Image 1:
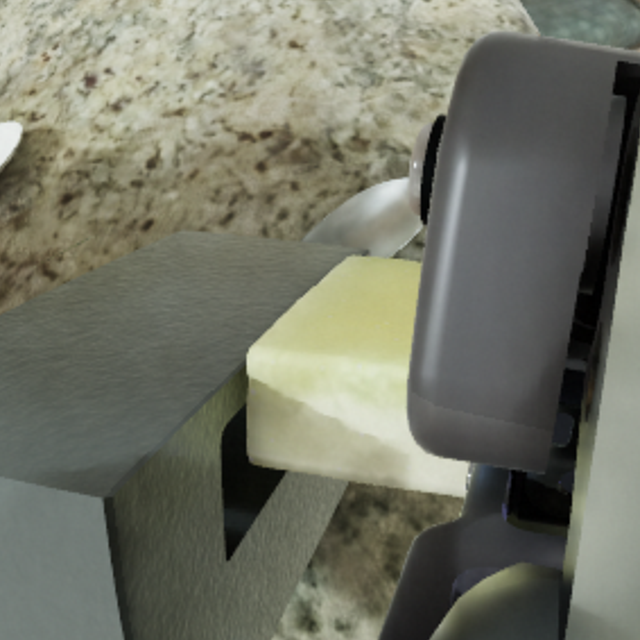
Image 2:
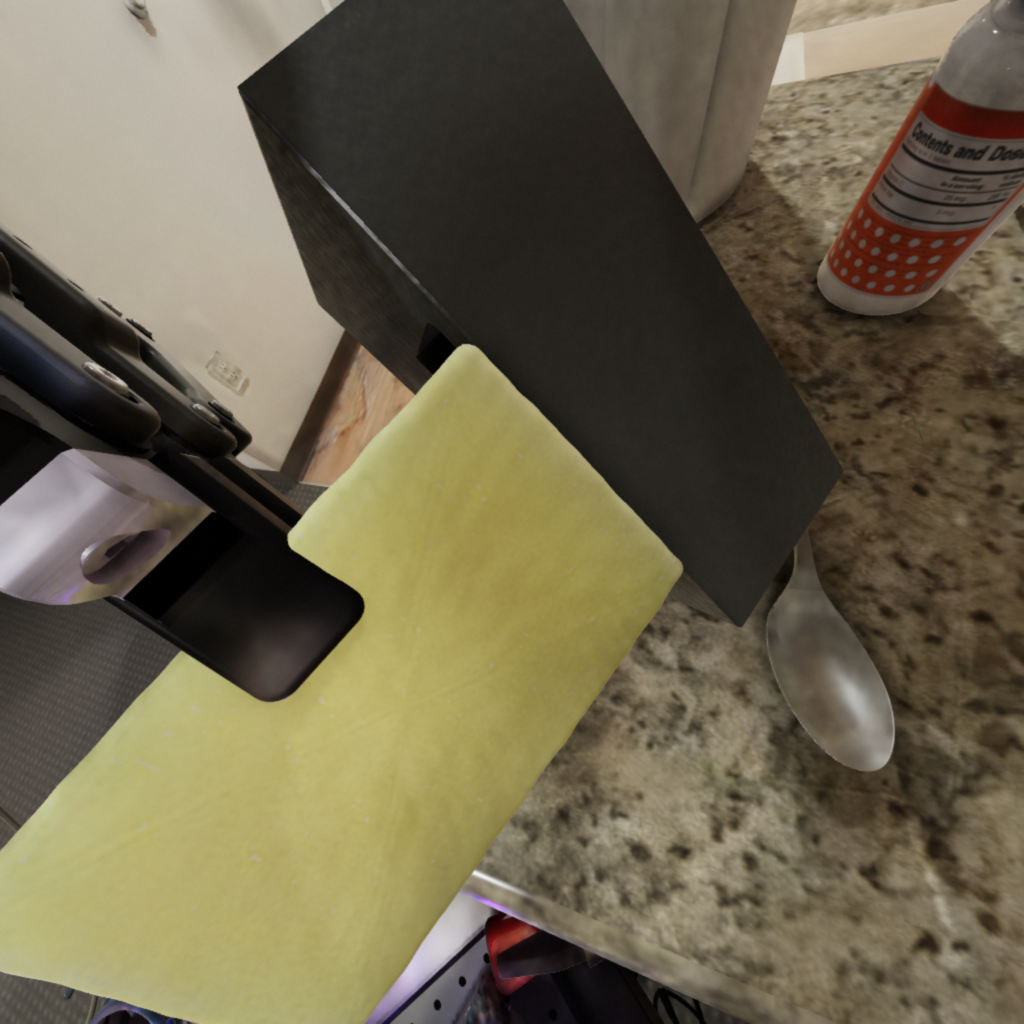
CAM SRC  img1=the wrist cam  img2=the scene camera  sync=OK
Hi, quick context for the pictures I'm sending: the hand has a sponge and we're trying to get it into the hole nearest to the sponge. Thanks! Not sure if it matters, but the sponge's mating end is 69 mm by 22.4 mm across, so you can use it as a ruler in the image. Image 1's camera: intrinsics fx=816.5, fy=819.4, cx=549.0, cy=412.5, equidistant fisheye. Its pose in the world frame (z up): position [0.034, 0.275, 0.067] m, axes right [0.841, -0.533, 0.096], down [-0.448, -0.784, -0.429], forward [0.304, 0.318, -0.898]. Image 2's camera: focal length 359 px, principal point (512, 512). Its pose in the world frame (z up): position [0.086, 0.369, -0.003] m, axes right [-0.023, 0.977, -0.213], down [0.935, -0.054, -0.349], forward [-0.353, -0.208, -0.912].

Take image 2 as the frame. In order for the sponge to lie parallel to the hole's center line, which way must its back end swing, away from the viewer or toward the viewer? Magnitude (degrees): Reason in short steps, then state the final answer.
Leading end at (571, 466)
50 mm back along its center line: (429, 644)
If it were straight, that would be at (429, 644)
The difference has a component of 0.1 px toward the viewer
At about 1.37 px/mm, that's 0.1 / 1.37 = 0.1 mm
Its back end leans asin(0.1 / 50) = 0° that way
So: 0 degrees
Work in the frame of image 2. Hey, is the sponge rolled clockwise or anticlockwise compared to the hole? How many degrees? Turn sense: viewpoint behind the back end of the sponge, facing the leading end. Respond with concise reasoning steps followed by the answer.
Across its leading end, its midline runs from (461, 354) to (658, 555)
Matched to the hole, that would run from (462, 352) to (655, 554)
So it's rolled about 2° anticlockwise
So: Anticlockwise, 2 degrees
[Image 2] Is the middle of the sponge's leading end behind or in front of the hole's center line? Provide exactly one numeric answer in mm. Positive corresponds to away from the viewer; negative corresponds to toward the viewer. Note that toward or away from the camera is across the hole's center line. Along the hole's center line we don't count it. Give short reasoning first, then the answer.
Image 2: leading end at (571, 466), hole at (529, 450)
Image 1: leading end at (299, 342), hole at (286, 416)
Let g be the gap along the axis, d the offset away from image 2's camera, and s the offset to the right in image 2
s ≈ 10.7 mm
In image 2 it looks -3.4 mm out along the axis: 0.95 g + 0.3 d - 0.02 s = -3.4
In image 1 it looks -15.4 mm across the axis (down is positive): 0.73 d - 0.69 s = -15.4
Solving: g = 0.1 mm, d = -11.0 mm
So: -11.0
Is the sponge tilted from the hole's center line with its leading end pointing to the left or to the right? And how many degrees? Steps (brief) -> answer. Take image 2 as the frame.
Leading end at (571, 466)
50 mm back along its center line: (429, 644)
If it were straight, that would be at (429, 644)
The difference has a component of 0.4 px to the left
At about 4.74 px/mm, that's 0.4 / 4.74 = 0.1 mm
Its back end leans asin(0.1 / 50) = 0° that way
So: 0 degrees
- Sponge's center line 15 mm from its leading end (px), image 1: (369, 351)
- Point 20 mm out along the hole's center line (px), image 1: (380, 430)
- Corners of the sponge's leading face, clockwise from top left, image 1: (239, 347), (343, 253), (338, 338), (242, 464)
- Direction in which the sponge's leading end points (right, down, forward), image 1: [-0.99, -0.14, -0.04]
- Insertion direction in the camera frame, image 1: [-0.99, -0.14, -0.04]
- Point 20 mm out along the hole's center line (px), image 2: (480, 508)
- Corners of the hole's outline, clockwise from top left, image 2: (427, 318), (643, 542), (589, 528), (415, 357)
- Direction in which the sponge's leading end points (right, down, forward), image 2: [0.63, -0.77, 0.15]
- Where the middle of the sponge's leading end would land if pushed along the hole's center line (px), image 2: (572, 466)
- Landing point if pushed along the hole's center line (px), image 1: (298, 341)
